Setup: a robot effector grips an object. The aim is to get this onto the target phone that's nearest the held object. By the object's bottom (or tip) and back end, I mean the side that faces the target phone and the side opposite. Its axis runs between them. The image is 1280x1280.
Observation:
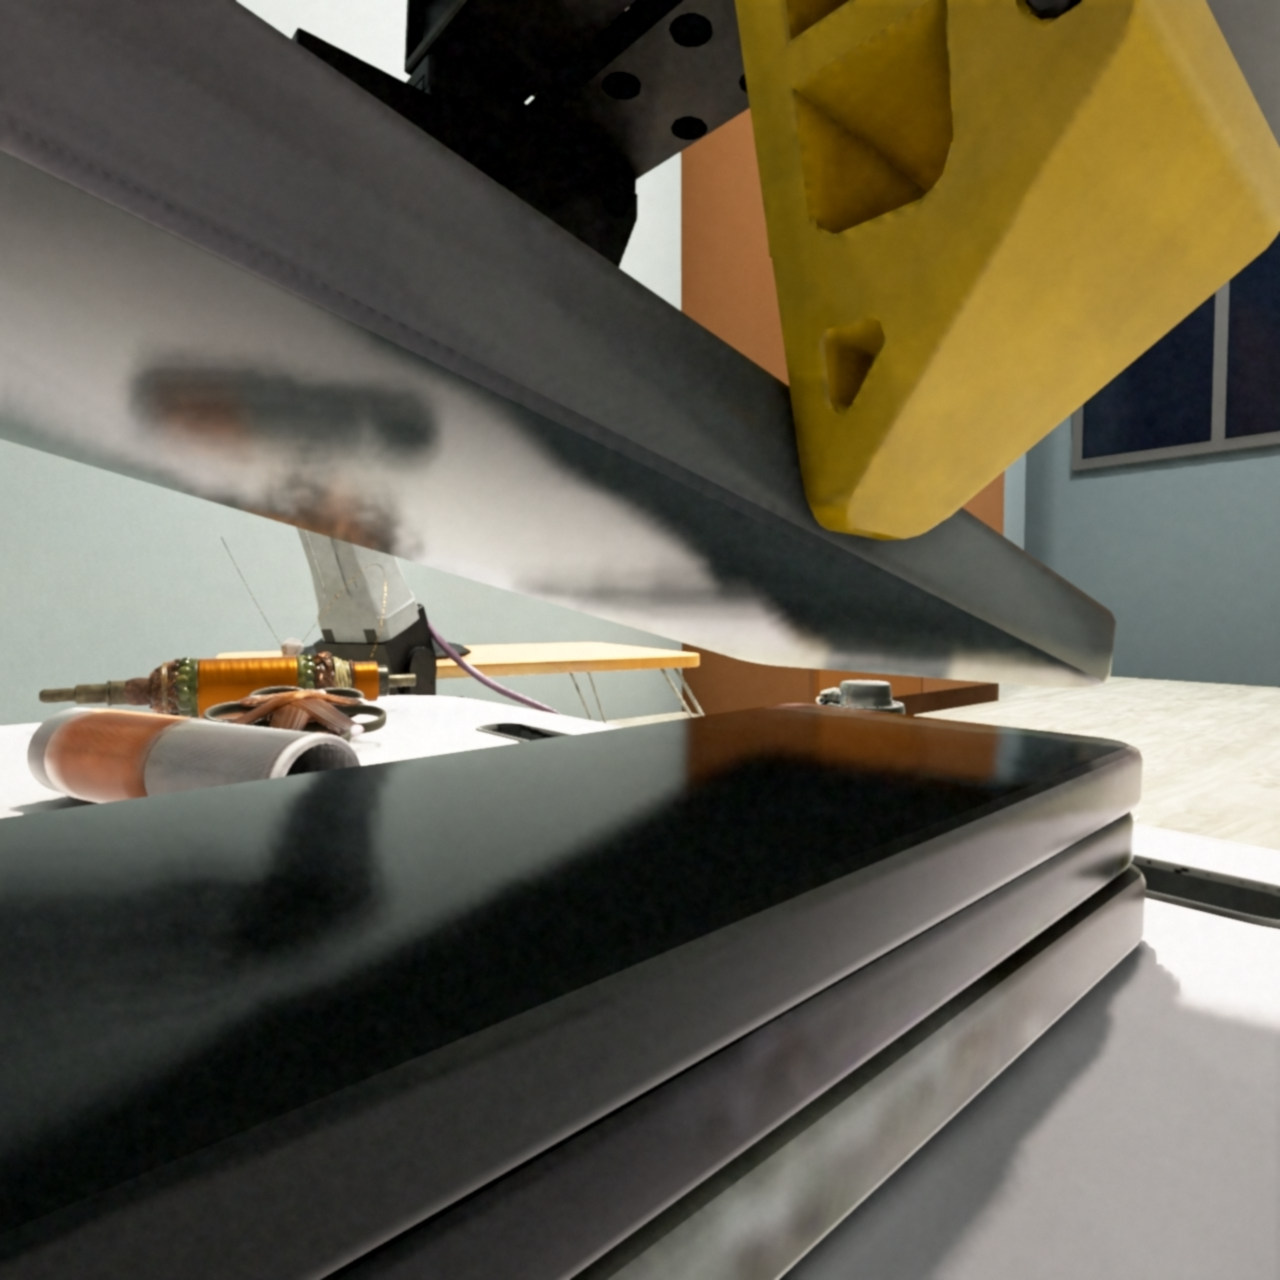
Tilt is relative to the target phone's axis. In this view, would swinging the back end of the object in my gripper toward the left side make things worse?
No
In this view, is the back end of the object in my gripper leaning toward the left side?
No
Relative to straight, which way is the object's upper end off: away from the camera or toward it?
Its upper end is off away from the camera.
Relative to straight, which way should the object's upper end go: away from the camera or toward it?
Its upper end should go toward the camera.
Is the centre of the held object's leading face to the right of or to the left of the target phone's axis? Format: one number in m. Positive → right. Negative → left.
-0.006
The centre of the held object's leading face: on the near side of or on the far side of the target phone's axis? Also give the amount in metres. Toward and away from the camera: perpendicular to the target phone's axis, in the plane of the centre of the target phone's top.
0.000 m
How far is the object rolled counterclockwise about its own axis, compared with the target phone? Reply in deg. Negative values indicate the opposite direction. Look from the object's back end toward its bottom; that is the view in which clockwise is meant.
-1
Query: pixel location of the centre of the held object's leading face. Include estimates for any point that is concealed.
[601, 570]
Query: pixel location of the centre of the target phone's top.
[650, 779]
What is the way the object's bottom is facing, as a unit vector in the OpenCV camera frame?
[-0.18, 0.98, -0.11]
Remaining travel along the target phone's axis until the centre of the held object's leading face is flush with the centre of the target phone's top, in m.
0.027 m
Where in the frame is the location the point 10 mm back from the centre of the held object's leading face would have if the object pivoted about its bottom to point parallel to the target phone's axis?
[600, 491]
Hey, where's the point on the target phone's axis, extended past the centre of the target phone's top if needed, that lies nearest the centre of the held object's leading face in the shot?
[649, 570]
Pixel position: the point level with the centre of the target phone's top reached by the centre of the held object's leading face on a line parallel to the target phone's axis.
[602, 780]
